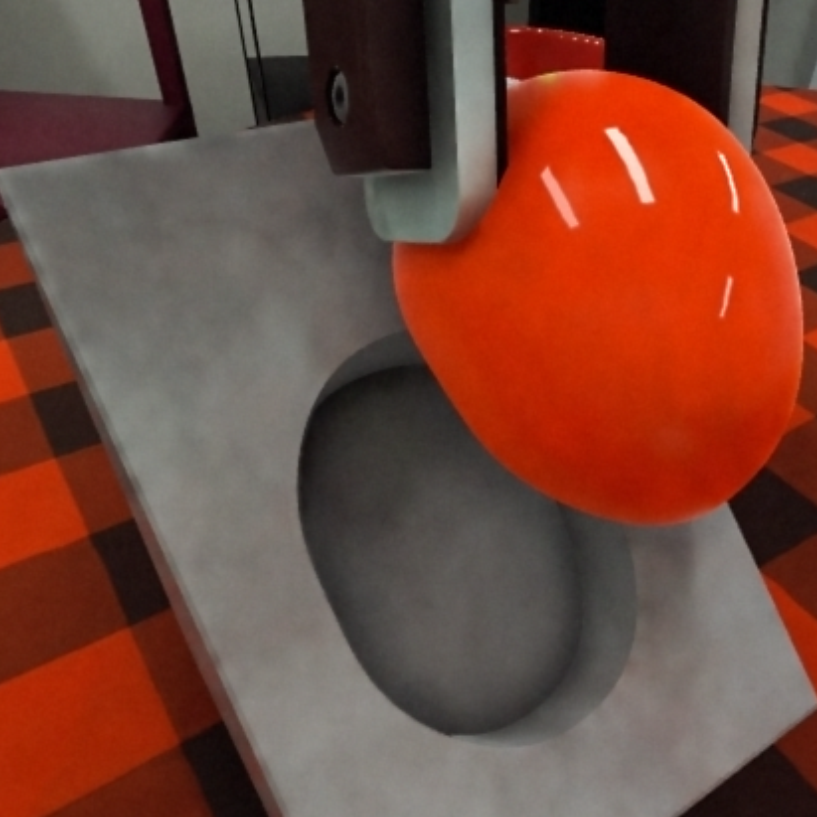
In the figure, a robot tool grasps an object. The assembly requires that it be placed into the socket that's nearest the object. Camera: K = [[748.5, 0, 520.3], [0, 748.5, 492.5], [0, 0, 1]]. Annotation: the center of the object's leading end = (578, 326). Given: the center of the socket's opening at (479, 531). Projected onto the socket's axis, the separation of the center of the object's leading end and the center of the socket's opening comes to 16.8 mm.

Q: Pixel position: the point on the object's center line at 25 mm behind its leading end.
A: (659, 185)
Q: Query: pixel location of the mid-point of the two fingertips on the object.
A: (567, 239)
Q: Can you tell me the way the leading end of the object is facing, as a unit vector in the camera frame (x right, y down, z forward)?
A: [-0.27, 0.40, 0.88]
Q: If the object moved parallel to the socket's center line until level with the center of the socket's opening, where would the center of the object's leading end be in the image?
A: (527, 369)
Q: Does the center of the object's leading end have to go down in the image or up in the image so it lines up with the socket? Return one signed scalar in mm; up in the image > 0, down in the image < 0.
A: -26
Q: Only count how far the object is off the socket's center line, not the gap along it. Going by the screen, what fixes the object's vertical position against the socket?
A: Bring it lower
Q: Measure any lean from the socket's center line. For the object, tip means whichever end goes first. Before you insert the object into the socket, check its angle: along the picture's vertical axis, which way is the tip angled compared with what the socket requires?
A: Down
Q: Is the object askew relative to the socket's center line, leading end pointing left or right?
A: right
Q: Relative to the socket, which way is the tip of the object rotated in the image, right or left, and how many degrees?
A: Right, 7 degrees
